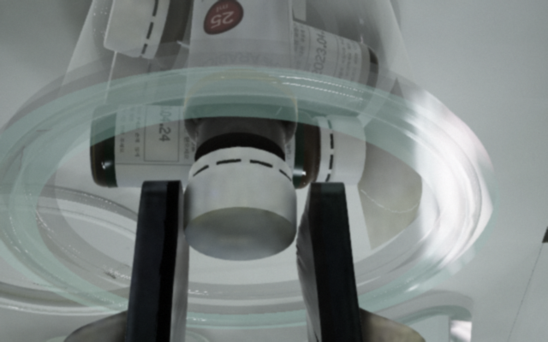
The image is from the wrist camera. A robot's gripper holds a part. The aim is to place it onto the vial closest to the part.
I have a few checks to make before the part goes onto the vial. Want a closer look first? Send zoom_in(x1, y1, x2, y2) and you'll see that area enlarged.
zoom_in(160, 90, 330, 260)
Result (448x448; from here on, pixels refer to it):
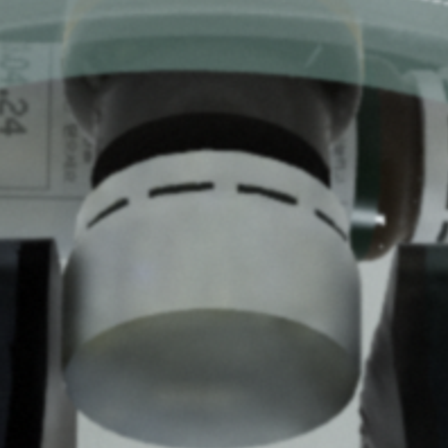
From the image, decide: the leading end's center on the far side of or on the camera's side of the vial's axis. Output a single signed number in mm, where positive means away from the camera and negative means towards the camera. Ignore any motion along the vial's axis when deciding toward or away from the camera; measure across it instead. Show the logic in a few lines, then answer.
Leading end at [212, 231], vial at [211, 186]
Gap along the axis ≈ 3.0 mm
Pushed straight on, it lands at [213, 199]
Its miss has a component of 12.3 px away from the camera
Scale that way ≈ 7.55 px/mm
Offset = 12.3 / 7.55 = 1.6 mm
So: 1.6
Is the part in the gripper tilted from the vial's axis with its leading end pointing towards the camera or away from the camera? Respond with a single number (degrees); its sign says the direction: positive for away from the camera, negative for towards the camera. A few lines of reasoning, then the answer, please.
Leading end at [212, 231]
10 mm back along its center line: [212, 345]
If it were straight, that would be at [210, 345]
The difference has a component of 0.4 px towards the camera
At about 6.89 px/mm, that's 0.4 / 6.89 = 0.1 mm
Its back end leans asin(0.1 / 10) = 1° that way, so its leading end points away from the camera
So: 1
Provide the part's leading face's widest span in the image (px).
271
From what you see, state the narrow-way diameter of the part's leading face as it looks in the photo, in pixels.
152
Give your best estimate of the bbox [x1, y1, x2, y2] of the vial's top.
[91, 113, 329, 251]
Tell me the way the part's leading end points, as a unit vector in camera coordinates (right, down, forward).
[-0.03, -0.82, 0.58]
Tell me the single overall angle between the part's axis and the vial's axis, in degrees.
1
